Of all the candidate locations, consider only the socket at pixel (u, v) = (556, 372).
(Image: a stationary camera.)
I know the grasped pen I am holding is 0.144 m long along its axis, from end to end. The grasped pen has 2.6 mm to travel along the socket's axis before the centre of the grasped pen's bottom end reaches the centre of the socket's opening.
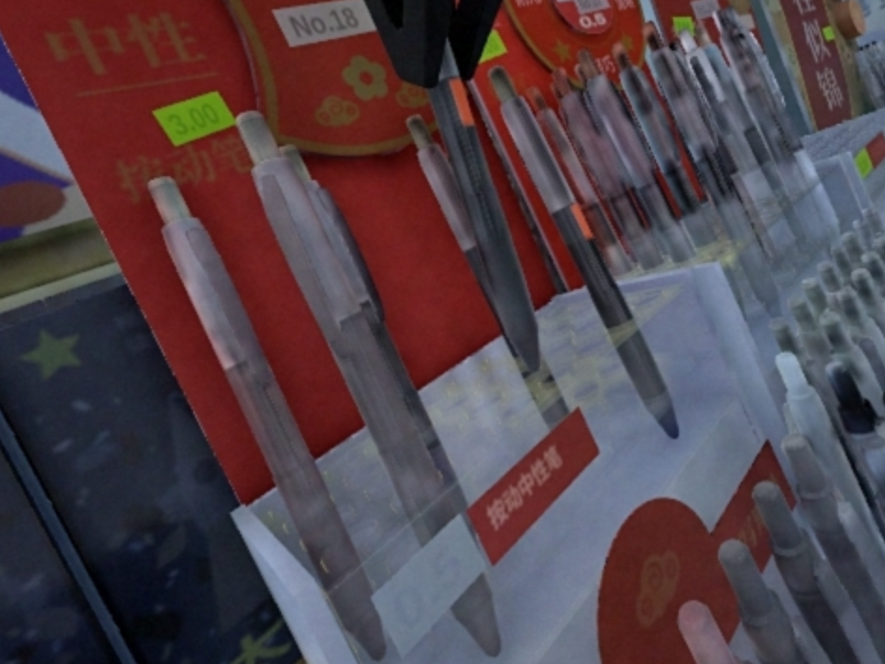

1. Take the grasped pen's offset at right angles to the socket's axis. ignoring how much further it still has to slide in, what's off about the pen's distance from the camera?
it's too far

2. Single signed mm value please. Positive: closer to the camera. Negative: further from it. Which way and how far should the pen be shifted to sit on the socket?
2.5

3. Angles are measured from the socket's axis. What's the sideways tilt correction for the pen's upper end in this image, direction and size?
Left, 6°

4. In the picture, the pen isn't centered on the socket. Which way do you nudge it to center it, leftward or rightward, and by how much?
Rightward, 5.6 mm

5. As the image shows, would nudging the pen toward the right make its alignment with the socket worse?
No

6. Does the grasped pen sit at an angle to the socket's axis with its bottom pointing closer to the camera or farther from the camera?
Farther

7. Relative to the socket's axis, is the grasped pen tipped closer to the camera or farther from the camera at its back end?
Closer
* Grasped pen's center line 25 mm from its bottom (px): [511, 296]
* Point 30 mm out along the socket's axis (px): [516, 283]
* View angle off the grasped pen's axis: 64°
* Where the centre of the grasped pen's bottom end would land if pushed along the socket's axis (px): [538, 377]
